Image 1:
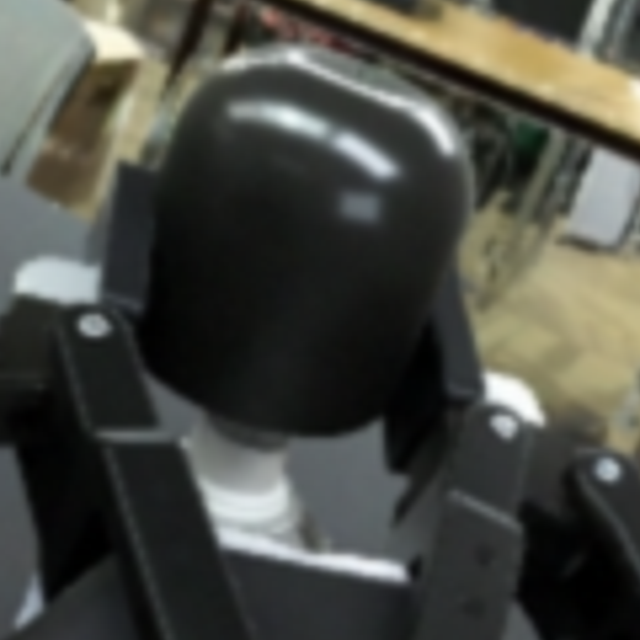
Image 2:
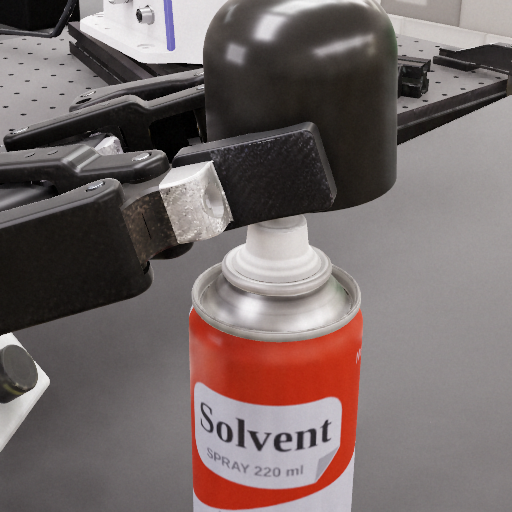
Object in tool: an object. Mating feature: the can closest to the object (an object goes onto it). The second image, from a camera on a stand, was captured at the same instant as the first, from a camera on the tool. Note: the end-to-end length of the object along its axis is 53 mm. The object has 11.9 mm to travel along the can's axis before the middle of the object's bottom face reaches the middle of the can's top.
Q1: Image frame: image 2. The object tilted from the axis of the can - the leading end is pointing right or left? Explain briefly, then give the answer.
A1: Leading end at (302, 176)
30 mm back along its center line: (300, 72)
If it were straight, that would be at (305, 73)
The difference has a component of 5.6 px left
At about 3.72 px/mm, that's 5.6 / 3.72 = 1.5 mm
Its top leans asin(1.5 / 30) = 3° that way, so its leading end points right
Final answer: right
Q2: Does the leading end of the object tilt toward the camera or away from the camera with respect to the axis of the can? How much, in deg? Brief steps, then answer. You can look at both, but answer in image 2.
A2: Leading end at (302, 176)
30 mm back along its center line: (300, 72)
If it were straight, that would be at (305, 73)
The difference has a component of 0.3 px away from the camera
At about 1.04 px/mm, that's 0.3 / 1.04 = 0.3 mm
Its top leans asin(0.3 / 30) = 1° that way, so its leading end points toward the camera
Final answer: 1 deg toward
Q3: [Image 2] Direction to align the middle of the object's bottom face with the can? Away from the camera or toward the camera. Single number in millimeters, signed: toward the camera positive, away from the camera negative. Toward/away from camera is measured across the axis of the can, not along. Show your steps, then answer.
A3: Image 2: leading end at (302, 176), can at (277, 218)
Image 1: leading end at (250, 346), can at (249, 424)
Let g be the gap along the axis, d the offset away from image 2's camera, and s the offset to the right in image 2
s ≈ 6.7 mm
In image 2 it looks 11.8 mm out along the axis: 0.91 g + 0.41 d - 0.01 s = 11.8
In image 1 it looks -5.2 mm across the axis (right is positive): -0.89 d - 0.45 s = -5.2
Solving: g = 11.9 mm, d = 2.5 mm
Final answer: 2.5
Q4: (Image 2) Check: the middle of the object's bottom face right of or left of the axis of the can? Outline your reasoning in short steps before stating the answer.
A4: Leading end at (302, 176), can at (277, 218)
Gap along the axis ≈ 11.9 mm
Pushed straight on, it lands at (301, 215)
Its miss has a component of 23.5 px right
Scale that way ≈ 3.49 px/mm
Offset = 23.5 / 3.49 = 6.7 mm
Final answer: right
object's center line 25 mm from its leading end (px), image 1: (300, 225)
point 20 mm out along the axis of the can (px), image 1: (289, 328)
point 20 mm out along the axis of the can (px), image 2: (279, 152)
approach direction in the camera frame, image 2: [-0.01, 0.89, 0.45]
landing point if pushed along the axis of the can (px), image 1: (227, 401)
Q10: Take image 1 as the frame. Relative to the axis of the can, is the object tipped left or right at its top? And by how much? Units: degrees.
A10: 1 deg right
